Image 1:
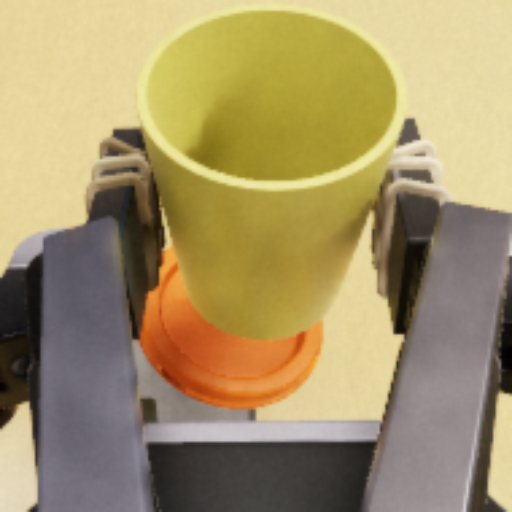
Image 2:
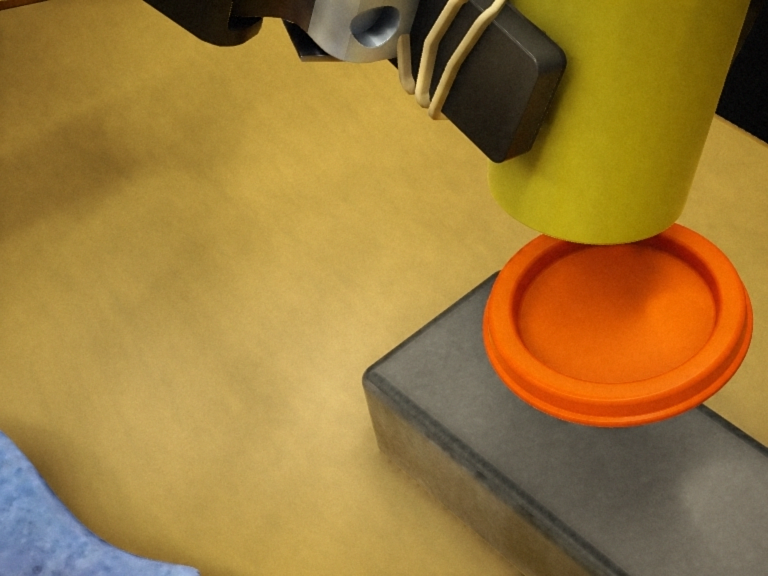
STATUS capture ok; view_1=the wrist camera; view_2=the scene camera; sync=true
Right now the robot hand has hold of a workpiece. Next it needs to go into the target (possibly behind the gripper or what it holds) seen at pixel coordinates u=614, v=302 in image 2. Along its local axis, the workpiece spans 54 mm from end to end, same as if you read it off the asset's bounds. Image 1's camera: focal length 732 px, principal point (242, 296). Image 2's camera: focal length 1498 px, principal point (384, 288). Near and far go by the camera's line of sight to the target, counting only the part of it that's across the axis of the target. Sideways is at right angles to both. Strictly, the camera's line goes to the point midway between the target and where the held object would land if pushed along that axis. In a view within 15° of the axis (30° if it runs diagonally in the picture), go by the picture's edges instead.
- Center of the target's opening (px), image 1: (235, 308)
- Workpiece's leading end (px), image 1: (262, 272)
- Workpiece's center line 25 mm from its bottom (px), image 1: (265, 200)
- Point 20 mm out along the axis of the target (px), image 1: (256, 266)
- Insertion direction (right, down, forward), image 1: [-0.26, 0.52, 0.82]
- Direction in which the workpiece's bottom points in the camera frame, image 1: [-0.01, 0.55, 0.84]
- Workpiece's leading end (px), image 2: (585, 189)
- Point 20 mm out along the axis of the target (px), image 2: (610, 228)
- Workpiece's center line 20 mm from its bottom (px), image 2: (600, 93)
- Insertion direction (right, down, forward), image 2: [0.15, 0.68, 0.72]
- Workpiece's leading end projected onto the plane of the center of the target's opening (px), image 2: (592, 286)
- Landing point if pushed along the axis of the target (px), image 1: (233, 328)

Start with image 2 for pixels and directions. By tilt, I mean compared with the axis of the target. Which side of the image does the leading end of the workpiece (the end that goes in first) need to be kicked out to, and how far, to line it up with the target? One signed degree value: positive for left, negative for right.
-11°

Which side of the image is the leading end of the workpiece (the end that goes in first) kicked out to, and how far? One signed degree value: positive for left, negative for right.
11°

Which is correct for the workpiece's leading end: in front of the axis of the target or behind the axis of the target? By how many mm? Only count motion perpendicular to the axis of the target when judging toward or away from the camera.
4.5 mm behind

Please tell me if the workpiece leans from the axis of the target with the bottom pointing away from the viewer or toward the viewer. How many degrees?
10° toward

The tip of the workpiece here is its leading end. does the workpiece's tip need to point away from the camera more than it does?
yes
